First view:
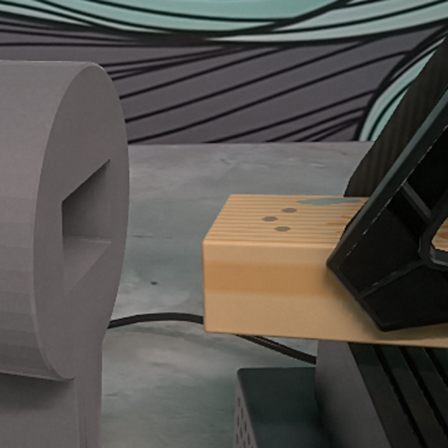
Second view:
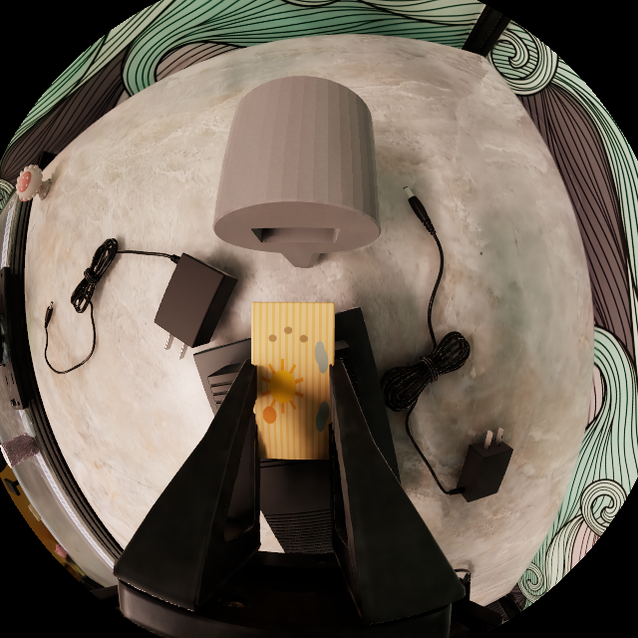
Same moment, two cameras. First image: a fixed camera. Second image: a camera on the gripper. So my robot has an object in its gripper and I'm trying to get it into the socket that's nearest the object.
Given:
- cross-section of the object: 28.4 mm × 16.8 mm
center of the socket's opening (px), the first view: [88, 224]
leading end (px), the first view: [216, 259]
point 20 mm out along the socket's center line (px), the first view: [193, 233]
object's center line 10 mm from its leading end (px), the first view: [273, 261]
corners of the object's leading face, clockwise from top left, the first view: [229, 193], [230, 275], [203, 334], [200, 241]
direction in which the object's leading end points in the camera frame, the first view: [-0.93, -0.05, 0.35]
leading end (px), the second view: [294, 303]
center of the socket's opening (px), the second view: [296, 235]
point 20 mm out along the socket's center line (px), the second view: [295, 290]
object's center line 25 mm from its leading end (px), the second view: [294, 371]
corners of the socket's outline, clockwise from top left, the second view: [250, 228], [340, 228], [335, 243], [261, 242]
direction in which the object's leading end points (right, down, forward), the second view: [0.01, -1.00, 0.02]
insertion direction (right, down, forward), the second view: [0.02, -1.00, -0.04]
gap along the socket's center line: 24 mm
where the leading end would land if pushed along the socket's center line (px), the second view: [296, 239]
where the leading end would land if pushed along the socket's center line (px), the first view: [88, 248]
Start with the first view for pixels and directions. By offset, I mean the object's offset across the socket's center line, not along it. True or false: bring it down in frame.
False
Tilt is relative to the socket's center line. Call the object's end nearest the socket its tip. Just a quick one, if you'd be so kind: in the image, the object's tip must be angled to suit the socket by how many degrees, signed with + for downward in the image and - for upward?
-3°
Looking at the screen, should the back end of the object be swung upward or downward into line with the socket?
downward
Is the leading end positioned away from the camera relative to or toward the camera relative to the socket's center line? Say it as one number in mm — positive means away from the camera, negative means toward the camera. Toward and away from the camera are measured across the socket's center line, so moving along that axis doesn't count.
1
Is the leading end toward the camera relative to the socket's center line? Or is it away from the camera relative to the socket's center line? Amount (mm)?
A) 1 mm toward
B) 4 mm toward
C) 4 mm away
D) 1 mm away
D
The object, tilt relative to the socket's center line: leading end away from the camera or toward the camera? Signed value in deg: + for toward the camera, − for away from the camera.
-1
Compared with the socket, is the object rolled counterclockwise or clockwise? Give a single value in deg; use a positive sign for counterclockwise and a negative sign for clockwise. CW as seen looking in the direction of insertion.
-1
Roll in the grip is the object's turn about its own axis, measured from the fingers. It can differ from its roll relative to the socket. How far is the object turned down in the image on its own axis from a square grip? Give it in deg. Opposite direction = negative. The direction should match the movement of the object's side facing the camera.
0
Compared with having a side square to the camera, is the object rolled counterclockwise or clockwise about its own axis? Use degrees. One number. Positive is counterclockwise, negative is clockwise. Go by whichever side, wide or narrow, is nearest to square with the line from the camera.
20
